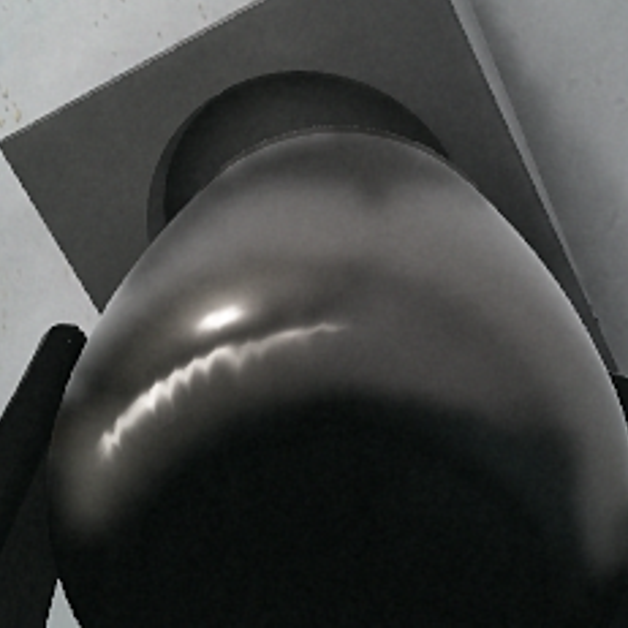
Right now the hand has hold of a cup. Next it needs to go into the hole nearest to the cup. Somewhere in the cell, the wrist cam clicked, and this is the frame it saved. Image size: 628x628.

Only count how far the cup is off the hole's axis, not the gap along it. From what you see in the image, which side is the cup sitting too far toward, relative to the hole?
The right
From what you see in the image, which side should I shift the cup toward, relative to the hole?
The left
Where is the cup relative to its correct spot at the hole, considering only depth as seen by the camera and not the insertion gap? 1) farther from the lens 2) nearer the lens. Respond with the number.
1
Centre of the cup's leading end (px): [338, 295]
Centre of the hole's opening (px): [303, 235]
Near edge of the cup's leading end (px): [396, 133]
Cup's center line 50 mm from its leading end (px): [337, 457]
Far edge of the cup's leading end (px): [288, 435]
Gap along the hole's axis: 19.4 mm
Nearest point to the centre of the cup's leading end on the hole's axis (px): [289, 266]
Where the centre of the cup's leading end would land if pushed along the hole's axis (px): [347, 260]
